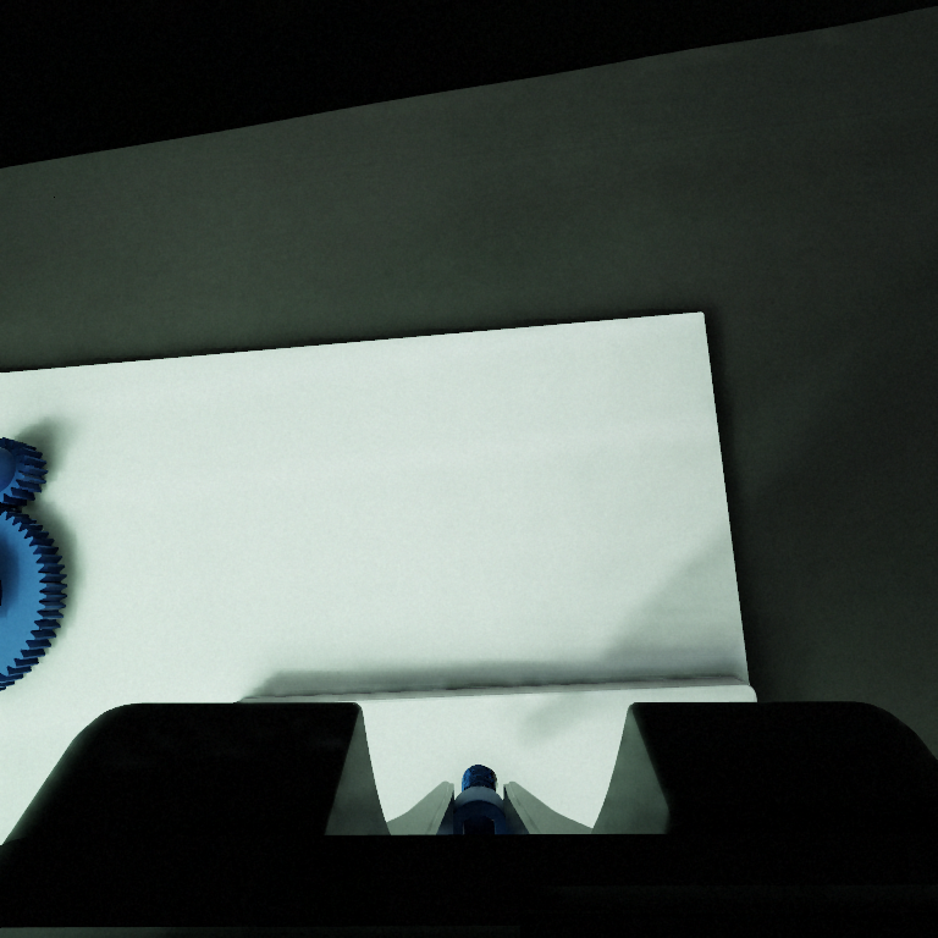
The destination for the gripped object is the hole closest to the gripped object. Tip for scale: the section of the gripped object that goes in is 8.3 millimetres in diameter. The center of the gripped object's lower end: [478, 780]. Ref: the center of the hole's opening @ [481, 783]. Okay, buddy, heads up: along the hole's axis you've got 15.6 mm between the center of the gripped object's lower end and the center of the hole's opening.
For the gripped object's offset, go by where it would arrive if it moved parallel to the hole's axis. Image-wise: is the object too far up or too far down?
Too far up
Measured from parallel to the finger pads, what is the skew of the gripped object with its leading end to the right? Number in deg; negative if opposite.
+1
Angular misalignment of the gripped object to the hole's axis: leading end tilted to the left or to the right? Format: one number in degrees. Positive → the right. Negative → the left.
-4
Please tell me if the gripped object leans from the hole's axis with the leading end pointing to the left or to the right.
left
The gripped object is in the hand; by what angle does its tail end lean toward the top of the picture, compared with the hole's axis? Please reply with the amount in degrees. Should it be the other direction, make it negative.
-5
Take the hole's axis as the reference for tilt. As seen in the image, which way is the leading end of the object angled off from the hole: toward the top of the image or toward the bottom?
top
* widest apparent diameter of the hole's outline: 36 px
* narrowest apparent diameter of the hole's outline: 33 px
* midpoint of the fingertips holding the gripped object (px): [476, 798]
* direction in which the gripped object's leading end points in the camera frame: [0.02, 0.09, 1.00]
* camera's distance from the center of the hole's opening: 20.3 cm
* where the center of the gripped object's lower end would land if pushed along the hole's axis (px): [483, 764]
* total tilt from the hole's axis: 7°
